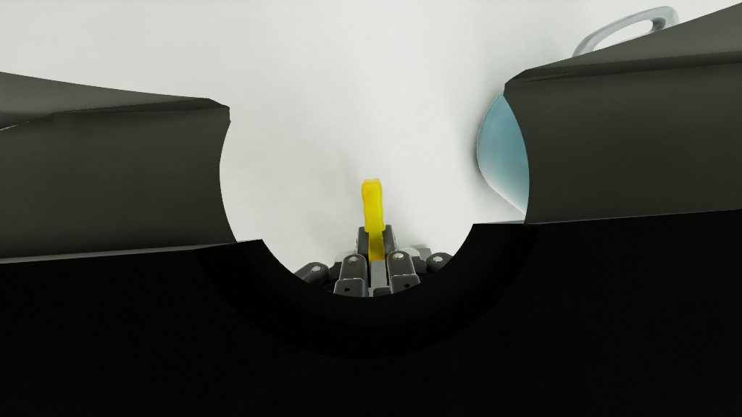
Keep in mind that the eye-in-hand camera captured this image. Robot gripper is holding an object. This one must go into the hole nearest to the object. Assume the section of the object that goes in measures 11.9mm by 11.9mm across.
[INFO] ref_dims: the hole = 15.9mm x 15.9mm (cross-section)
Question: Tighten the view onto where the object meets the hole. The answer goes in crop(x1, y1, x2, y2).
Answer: crop(270, 180, 450, 360)
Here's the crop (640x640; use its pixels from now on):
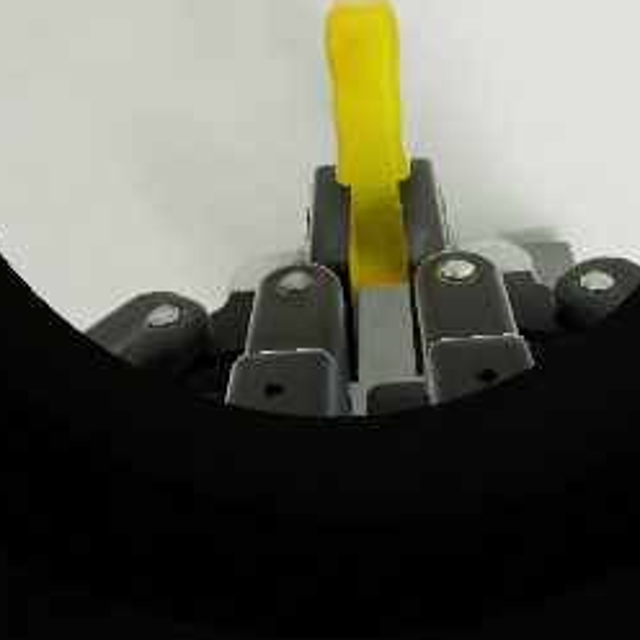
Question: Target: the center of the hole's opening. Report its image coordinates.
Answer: (405, 407)
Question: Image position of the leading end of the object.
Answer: (381, 274)
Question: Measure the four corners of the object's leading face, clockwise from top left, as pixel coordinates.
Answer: (353, 259), (410, 256), (411, 289), (351, 292)
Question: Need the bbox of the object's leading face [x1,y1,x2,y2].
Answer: [351, 256, 411, 292]
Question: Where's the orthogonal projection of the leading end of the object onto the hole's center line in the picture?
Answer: (393, 262)
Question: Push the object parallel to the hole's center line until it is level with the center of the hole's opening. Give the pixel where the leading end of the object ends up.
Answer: (394, 420)
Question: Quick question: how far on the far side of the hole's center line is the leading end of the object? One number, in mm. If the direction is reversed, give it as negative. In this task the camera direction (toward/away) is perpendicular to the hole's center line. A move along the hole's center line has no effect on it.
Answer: -4
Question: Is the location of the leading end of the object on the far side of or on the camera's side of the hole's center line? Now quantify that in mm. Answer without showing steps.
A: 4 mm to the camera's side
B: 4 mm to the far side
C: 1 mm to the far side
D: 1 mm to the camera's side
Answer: A
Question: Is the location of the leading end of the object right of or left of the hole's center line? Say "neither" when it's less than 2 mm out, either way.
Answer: Left
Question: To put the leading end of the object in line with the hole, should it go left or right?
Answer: Right
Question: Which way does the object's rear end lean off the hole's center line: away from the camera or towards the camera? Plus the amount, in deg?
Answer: 0°
